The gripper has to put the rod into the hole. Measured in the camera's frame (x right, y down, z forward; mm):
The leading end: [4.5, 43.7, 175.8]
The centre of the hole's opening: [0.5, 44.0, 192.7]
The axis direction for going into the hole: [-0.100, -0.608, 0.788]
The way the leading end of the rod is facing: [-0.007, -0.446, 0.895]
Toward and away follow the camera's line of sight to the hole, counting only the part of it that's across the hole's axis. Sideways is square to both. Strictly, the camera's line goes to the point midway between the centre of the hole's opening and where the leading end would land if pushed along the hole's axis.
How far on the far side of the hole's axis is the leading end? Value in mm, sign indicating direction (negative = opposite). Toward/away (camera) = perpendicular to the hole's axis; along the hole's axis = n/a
-10.3
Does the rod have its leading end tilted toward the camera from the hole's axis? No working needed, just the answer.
no
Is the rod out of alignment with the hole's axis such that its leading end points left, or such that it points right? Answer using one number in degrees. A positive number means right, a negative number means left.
4
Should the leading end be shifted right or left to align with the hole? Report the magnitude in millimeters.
left, 3.8 mm
